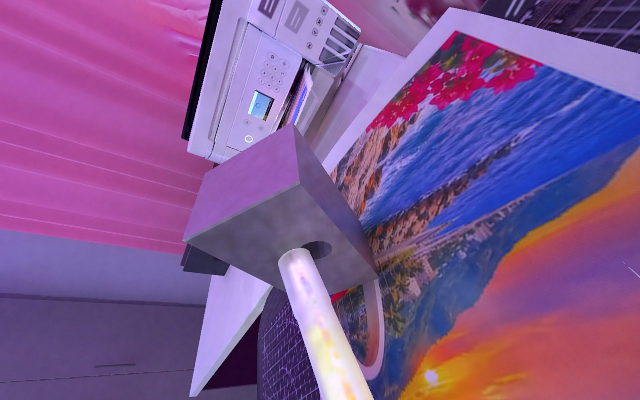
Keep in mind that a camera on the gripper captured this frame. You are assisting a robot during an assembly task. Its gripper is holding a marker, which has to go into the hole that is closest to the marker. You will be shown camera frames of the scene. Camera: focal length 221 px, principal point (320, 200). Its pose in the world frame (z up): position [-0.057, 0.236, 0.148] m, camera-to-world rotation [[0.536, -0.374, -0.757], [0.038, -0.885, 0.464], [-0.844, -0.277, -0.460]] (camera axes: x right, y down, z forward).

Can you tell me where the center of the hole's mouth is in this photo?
(315, 250)
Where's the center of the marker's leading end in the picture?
(293, 256)
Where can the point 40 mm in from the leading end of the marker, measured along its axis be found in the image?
(334, 365)
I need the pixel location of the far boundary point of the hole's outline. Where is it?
(315, 259)
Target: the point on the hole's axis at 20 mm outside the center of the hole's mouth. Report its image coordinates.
(322, 297)
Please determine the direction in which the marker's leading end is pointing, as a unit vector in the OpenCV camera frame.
[-0.39, -0.64, 0.67]
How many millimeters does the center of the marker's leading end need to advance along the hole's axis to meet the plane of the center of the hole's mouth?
2.1 mm
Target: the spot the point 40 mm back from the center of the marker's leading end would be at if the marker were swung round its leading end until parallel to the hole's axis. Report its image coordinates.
(301, 377)
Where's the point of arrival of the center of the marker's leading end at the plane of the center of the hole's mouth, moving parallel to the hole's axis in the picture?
(293, 252)
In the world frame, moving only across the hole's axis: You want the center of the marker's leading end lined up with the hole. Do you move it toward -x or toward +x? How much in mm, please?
+x, 3.9 mm
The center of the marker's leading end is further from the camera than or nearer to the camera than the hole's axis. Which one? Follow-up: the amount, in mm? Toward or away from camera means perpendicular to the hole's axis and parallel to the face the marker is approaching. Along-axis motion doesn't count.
Nearer, 1.1 mm
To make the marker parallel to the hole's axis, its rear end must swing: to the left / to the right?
Left
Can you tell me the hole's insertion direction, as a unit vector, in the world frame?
[-0.33, 0.94, 0.00]
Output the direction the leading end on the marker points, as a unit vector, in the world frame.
[-0.47, 0.86, 0.19]
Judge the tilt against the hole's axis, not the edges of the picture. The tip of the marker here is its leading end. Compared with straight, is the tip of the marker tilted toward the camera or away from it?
The tip is tilted 2.1° away from the camera.
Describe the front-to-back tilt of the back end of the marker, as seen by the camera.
Leaning toward the camera
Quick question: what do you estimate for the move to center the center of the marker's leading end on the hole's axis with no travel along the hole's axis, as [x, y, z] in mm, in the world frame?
[3.9, 1.4, -8.6]
